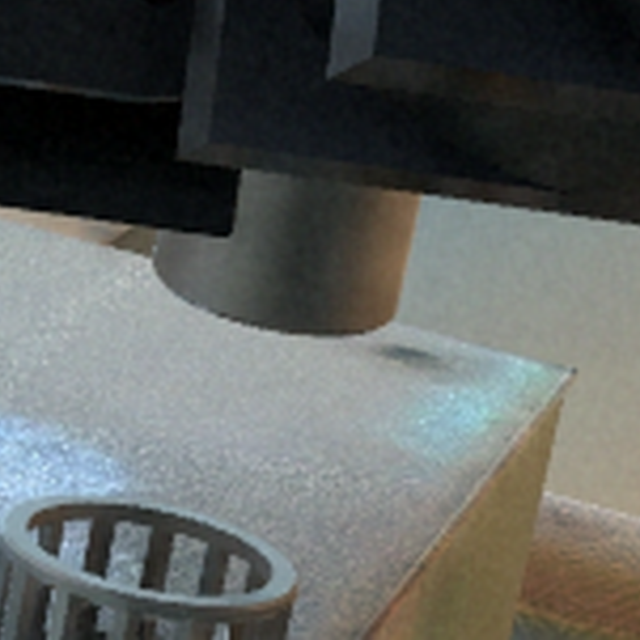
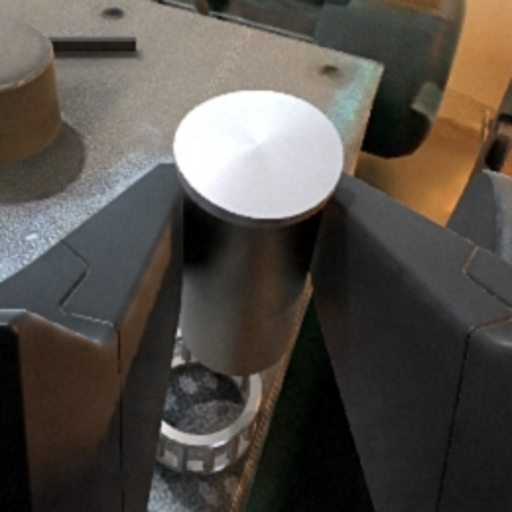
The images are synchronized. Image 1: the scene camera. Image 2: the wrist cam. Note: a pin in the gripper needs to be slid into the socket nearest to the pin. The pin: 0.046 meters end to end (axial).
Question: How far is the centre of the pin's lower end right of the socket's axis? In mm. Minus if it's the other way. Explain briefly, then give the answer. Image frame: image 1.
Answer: Bottom at (273, 292), socket at (149, 548)
Gap along the axis ≈ 23.1 mm
Pushed straight in, it lands at (217, 561)
Its miss has a component of 69.5 px right
Scale that way ≈ 12.39 px/mm
Offset = 69.5 / 12.39 = 5.6 mm
Final answer: +5.6
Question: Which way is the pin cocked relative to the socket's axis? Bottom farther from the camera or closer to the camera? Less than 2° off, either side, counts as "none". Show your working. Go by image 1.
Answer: Bottom at (273, 292)
10 mm back along its center line: (297, 175)
If it were straight, that would be at (297, 173)
The difference has a component of 1.8 px closer to the camera
At about 2.96 px/mm, that's 1.8 / 2.96 = 0.6 mm
Its top leans asin(0.6 / 10) = 3° that way, so its bottom points farther from the camera
Final answer: farther
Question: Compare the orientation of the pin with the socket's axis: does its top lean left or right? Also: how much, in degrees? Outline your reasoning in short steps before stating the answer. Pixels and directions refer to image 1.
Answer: Bottom at (273, 292)
10 mm back along its center line: (297, 175)
If it were straight, that would be at (297, 173)
The difference has a component of 0.1 px right
At about 12.69 px/mm, that's 0.1 / 12.69 = 0.0 mm
Its top leans asin(0.0 / 10) = 0° that way
Final answer: 0°
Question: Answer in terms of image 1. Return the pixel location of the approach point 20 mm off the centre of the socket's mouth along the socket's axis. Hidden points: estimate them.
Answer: (196, 315)
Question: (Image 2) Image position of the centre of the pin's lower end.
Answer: (235, 320)
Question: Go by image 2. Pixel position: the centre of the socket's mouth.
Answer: (198, 381)
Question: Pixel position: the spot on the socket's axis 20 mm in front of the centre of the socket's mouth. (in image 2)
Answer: (202, 326)
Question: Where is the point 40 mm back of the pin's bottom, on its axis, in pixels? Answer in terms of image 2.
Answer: (254, 174)
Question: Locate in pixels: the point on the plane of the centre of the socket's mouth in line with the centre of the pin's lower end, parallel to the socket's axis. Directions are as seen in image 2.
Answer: (227, 385)
